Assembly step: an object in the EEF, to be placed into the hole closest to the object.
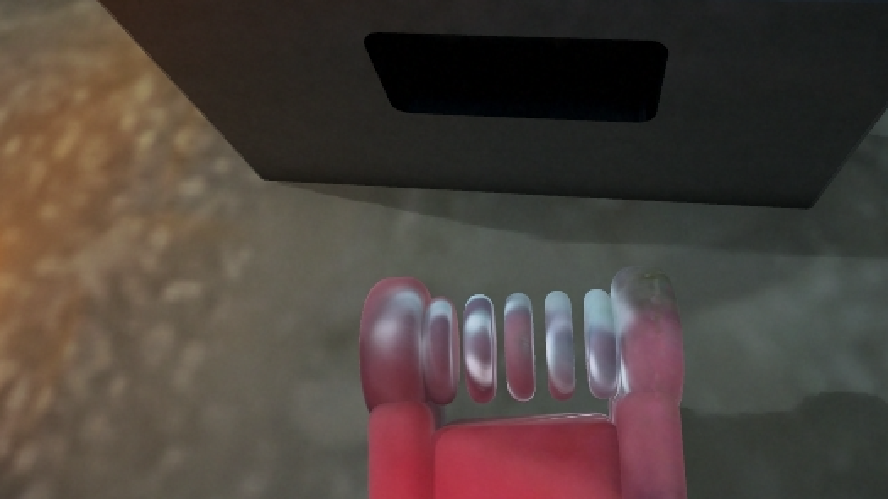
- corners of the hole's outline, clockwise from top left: (358, 31), (671, 40), (654, 123), (394, 112)

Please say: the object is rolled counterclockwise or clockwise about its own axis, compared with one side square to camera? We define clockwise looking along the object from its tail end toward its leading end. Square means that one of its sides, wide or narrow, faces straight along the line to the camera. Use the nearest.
counterclockwise
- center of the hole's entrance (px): (517, 80)
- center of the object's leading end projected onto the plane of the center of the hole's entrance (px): (535, 83)

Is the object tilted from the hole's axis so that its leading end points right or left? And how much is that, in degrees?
left, 7.9 deg

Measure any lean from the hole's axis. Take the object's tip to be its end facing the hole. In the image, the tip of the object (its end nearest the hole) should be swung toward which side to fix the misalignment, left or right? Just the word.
right

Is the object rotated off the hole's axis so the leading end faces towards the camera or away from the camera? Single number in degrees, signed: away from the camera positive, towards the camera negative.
-11.3

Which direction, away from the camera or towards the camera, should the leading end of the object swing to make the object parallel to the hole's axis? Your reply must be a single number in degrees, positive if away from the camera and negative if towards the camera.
11.3
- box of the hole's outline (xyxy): [358, 31, 671, 123]
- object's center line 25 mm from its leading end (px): (526, 454)

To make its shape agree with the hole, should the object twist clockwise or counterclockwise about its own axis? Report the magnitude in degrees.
counterclockwise, 1.5 deg
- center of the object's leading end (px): (518, 271)
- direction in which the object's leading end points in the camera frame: [-0.04, -0.98, 0.18]
